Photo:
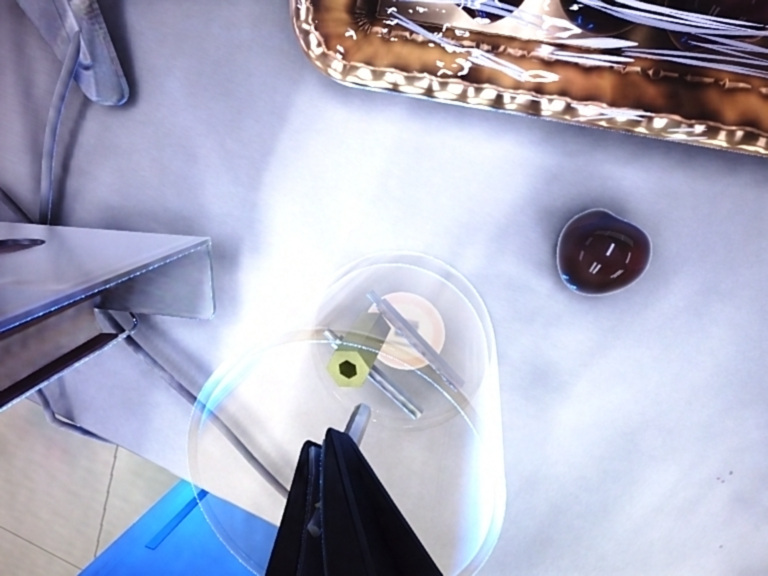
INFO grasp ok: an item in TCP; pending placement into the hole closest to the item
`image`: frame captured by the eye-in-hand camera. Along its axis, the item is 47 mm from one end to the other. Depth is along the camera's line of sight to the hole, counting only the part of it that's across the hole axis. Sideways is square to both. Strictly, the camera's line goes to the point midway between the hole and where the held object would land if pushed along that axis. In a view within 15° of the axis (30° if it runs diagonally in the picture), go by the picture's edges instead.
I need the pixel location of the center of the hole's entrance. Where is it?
[347, 369]
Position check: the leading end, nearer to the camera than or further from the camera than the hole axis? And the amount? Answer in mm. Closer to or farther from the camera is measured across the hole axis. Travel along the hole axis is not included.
3.6 mm further
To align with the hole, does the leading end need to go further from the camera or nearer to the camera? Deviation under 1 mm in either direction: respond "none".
Nearer
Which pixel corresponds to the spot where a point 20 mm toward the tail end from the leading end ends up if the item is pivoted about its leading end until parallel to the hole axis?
[345, 450]
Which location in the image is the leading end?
[363, 410]
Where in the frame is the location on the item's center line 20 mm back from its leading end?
[346, 451]
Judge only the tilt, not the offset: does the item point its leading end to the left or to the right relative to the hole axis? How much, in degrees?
1 degree left
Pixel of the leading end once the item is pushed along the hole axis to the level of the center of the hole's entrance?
[371, 392]
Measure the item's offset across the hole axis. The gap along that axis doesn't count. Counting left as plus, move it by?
10.2 mm
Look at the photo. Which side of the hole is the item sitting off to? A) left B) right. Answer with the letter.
B
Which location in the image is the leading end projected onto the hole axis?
[338, 385]
